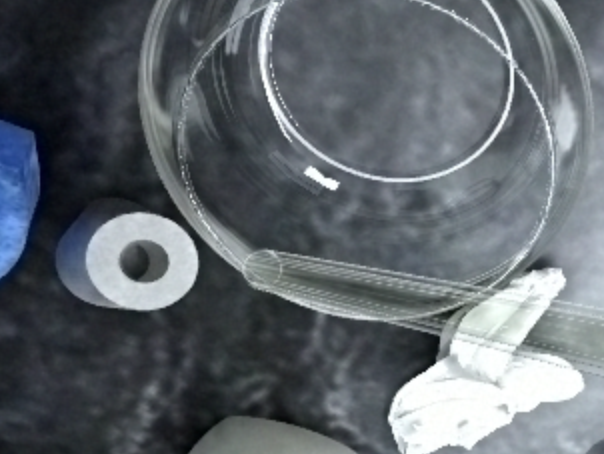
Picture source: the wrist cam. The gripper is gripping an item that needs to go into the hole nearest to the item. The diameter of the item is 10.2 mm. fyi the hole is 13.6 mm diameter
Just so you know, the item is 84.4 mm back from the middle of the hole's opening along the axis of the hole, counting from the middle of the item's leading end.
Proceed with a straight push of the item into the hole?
Not yet. Tilt the item's rear end 4.1° toward the top of the picture and 2.9° further from the camera, pivoting on its leading end. Shift the item 2 mm toward the top of the picture. Then slide it straight in.
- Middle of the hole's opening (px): [144, 261]
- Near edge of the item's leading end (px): [240, 268]
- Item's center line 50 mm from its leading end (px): [348, 287]
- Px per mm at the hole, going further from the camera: 3.7
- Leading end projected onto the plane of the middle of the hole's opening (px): [145, 266]
